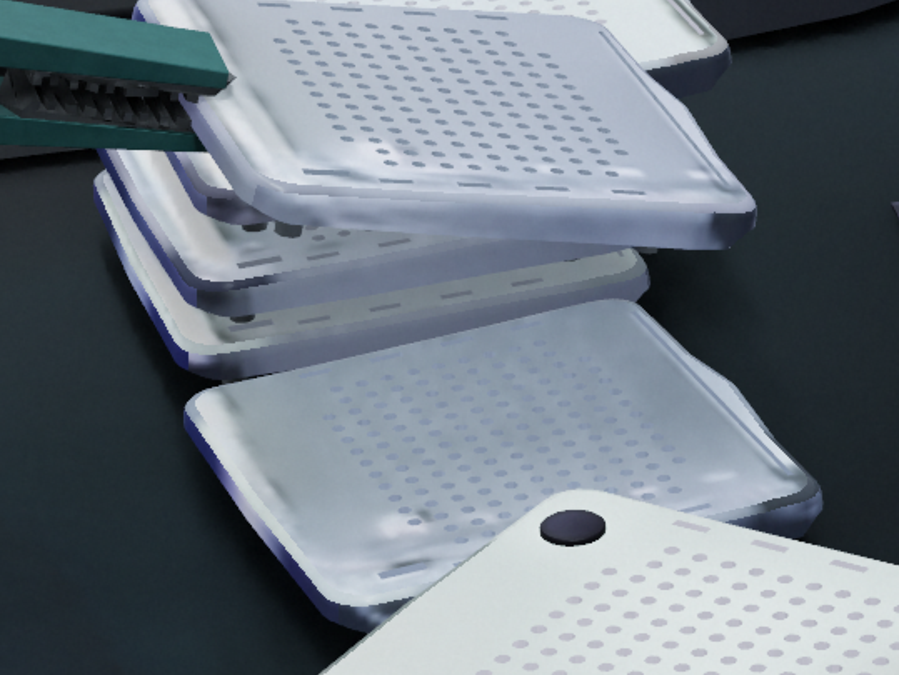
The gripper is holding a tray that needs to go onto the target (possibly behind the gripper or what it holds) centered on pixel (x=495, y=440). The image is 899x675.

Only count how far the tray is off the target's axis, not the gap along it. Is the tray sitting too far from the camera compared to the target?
Yes
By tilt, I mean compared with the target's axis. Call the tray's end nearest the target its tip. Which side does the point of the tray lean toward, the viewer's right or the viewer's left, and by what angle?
The viewer's left, 14°
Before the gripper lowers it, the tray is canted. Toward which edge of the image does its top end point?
Right
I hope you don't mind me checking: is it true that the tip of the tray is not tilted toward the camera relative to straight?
No
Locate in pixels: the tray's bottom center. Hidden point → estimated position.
(417, 168)
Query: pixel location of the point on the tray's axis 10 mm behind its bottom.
(424, 128)
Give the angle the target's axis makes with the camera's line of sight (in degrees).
63 degrees
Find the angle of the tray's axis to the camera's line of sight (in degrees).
69 degrees
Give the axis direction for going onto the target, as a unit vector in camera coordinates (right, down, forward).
[0.08, 0.88, 0.46]
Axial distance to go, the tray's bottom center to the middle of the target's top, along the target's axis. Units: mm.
65.4 mm
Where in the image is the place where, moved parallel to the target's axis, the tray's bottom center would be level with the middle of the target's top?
(436, 424)
